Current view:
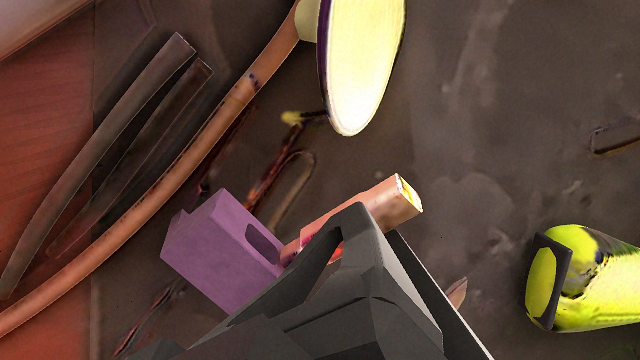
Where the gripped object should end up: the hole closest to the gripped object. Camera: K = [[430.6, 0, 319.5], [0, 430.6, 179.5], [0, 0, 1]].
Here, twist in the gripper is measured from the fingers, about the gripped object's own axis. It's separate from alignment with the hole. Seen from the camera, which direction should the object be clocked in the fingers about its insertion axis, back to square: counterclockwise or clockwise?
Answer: clockwise

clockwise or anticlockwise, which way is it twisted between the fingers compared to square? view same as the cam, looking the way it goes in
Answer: anticlockwise

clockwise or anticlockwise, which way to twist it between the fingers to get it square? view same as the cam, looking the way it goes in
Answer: clockwise

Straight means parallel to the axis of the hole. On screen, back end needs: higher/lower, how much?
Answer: Higher, 4°

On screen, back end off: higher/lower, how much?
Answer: Lower, 4°

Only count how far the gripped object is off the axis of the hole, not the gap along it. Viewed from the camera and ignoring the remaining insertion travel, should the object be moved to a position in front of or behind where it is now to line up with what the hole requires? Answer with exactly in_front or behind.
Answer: in_front

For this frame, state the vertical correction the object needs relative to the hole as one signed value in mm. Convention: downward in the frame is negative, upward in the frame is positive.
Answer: +12.3 mm

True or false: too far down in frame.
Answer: True

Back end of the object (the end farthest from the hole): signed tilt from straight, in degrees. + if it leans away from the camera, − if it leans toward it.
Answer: -11°

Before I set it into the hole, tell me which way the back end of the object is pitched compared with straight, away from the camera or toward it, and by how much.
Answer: Toward the camera by 11°

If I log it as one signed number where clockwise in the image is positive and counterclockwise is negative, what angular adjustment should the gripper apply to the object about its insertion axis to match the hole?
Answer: 10°

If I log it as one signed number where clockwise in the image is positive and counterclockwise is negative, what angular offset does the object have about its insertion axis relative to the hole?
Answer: -10°

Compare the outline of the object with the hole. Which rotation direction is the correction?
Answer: Clockwise
